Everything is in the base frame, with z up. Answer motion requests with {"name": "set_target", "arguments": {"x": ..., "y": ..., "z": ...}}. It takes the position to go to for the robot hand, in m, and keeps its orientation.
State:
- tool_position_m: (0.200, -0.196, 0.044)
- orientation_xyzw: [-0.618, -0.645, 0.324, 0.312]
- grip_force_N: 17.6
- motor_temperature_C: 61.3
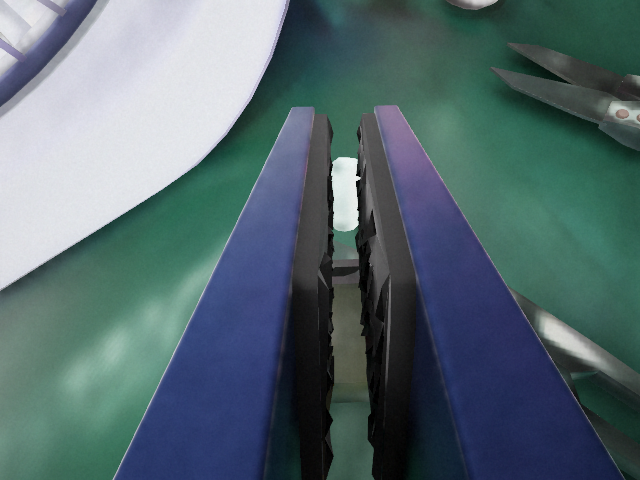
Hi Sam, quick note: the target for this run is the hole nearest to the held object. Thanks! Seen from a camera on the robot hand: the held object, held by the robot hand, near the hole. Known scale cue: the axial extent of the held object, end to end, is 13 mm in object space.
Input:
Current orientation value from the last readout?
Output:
[-0.618, -0.645, 0.324, 0.312]
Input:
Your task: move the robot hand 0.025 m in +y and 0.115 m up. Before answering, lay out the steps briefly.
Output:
Now at (0.200, -0.196, 0.044)
Move by (0.000, 0.025, 0.115)
x: 0.200 + 0.000 = 0.200
y: -0.196 + 0.025 = -0.171
z: 0.044 + 0.115 = 0.159
So: {"name": "set_target", "arguments": {"x": 0.200, "y": -0.171, "z": 0.159}}
